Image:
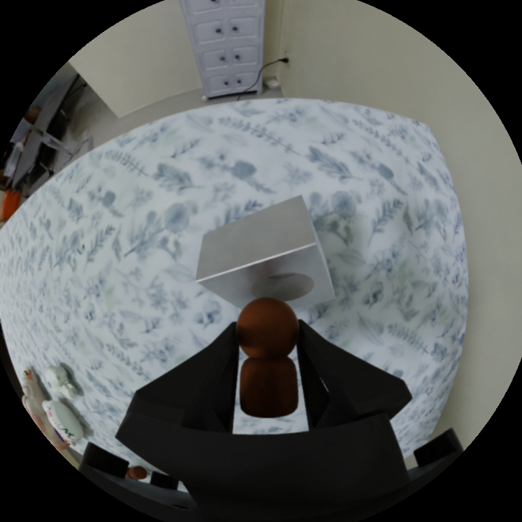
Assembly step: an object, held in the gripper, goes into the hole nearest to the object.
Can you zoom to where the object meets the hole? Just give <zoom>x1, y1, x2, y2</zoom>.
<zoom>180, 200, 430, 450</zoom>
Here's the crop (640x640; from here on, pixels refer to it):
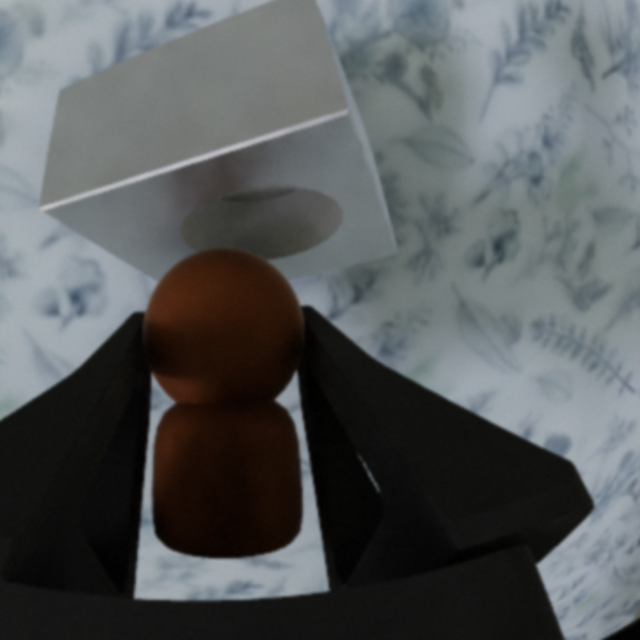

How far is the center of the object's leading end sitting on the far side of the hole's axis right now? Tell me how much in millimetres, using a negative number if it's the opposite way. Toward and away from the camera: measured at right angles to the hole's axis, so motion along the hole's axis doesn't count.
6.6

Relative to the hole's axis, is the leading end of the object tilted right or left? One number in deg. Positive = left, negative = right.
-2

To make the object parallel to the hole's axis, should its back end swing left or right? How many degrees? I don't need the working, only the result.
2° right

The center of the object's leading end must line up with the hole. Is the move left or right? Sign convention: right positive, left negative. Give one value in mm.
9.7

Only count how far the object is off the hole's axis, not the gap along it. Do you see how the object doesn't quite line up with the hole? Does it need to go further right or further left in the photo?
It needs to go further right.

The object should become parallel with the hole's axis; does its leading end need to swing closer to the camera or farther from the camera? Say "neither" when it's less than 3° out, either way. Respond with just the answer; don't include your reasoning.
farther

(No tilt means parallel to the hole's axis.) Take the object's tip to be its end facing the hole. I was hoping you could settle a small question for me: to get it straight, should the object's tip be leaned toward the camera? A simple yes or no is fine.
No

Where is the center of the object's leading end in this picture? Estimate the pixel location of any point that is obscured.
[221, 250]

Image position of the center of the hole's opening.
[262, 229]

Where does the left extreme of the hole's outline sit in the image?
[181, 236]

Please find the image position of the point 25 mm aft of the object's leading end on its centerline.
[224, 357]

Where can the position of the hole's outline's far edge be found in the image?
[262, 260]

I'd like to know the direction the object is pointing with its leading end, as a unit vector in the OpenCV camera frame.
[-0.02, -0.89, 0.46]

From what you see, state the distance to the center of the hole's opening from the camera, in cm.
11.0 cm

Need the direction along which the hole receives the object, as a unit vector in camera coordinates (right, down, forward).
[-0.04, -0.82, 0.57]

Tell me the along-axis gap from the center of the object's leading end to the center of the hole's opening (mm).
1.3

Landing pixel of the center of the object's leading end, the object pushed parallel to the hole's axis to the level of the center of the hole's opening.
[221, 245]
